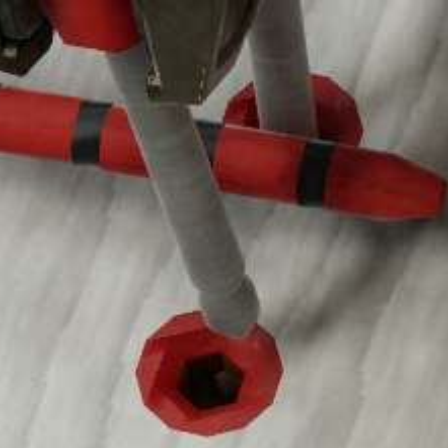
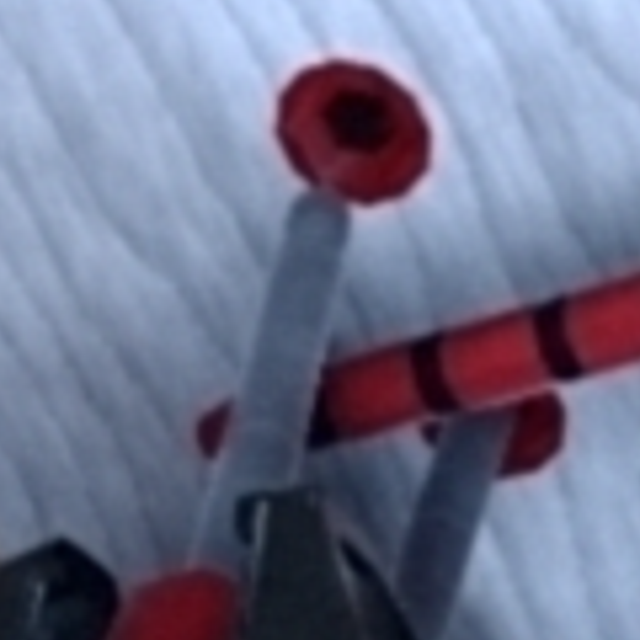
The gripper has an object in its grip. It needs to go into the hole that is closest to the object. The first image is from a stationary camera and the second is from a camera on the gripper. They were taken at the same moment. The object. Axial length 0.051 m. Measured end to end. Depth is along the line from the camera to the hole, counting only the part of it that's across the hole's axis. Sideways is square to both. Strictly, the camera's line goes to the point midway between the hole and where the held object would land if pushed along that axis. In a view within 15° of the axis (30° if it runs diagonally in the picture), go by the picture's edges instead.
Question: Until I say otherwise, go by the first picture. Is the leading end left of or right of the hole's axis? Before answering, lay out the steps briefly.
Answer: Leading end at (239, 331), hole at (208, 371)
Gap along the axis ≈ 3.3 mm
Pushed straight in, it lands at (243, 353)
Its miss has a component of 37.0 px right
Scale that way ≈ 14.4 px/mm
Offset = 37.0 / 14.4 = 2.6 mm
Answer: right
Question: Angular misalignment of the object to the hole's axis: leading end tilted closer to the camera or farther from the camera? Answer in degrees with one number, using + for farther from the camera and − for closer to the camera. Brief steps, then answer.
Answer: Leading end at (239, 331)
30 mm back along its center line: (149, 86)
If it were straight, that would be at (203, 110)
The difference has a component of 35.7 px farther from the camera
At about 13.16 px/mm, that's 35.7 / 13.16 = 2.7 mm
Its tail end leans asin(2.7 / 30) = 5° that way, so its leading end points closer to the camera
Answer: -5
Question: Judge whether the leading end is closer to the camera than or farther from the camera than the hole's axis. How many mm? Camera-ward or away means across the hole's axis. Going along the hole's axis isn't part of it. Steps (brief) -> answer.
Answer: The first picture: leading end at (239, 331), hole at (208, 371)
The second picture: leading end at (325, 195), hole at (352, 133)
Let g be the gap along the axis, d the offset away from the first picture's camera, and s the offset to the right in the first picture
s ≈ 2.6 mm
In the first picture it looks 2.4 mm out along the axis: 0.48 g + 0.88 d - 0.01 s = 2.4
In the second picture it looks 0.2 mm across the axis (right is positive): 0.96 d - 0.27 s = 0.2
Solving: g = 3.3 mm, d = 0.9 mm
Answer: 0.9 mm farther
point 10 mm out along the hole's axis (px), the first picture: (196, 302)
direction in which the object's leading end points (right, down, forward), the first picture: [0.14, 0.50, 0.85]
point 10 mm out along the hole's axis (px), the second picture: (309, 217)
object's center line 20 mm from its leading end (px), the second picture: (277, 387)
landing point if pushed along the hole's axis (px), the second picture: (339, 168)
